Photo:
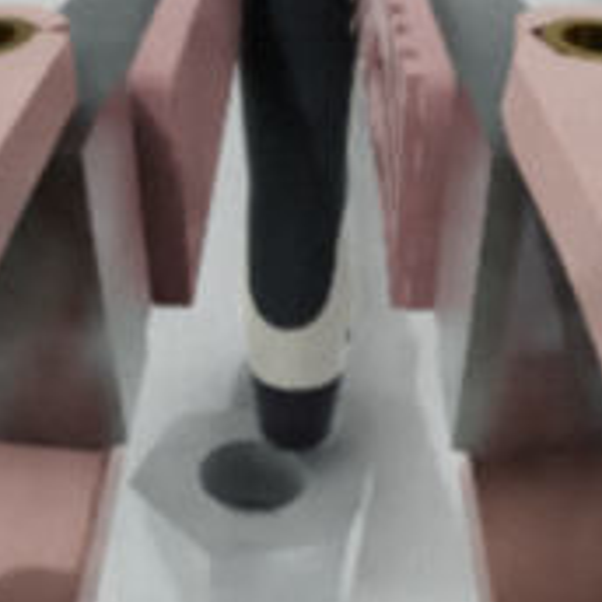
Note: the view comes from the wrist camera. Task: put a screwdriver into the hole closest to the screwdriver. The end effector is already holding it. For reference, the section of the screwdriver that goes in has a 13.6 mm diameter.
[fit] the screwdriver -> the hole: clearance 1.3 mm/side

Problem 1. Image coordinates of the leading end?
(296,437)

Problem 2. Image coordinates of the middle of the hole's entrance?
(253,474)

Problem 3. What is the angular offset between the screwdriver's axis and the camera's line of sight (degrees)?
49°

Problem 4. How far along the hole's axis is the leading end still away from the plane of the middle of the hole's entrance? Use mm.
1.1 mm

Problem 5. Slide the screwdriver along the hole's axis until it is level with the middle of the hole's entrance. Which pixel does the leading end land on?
(295,443)

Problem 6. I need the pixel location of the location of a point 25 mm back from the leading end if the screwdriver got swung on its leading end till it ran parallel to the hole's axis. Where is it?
(310,301)

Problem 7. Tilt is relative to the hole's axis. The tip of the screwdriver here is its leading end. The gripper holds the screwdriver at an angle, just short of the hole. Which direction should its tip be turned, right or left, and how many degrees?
Left, 4 degrees

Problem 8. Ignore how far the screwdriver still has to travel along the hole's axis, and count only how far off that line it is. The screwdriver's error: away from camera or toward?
Away from the camera.

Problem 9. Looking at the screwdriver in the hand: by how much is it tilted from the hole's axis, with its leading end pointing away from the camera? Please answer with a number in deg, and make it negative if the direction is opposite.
+1
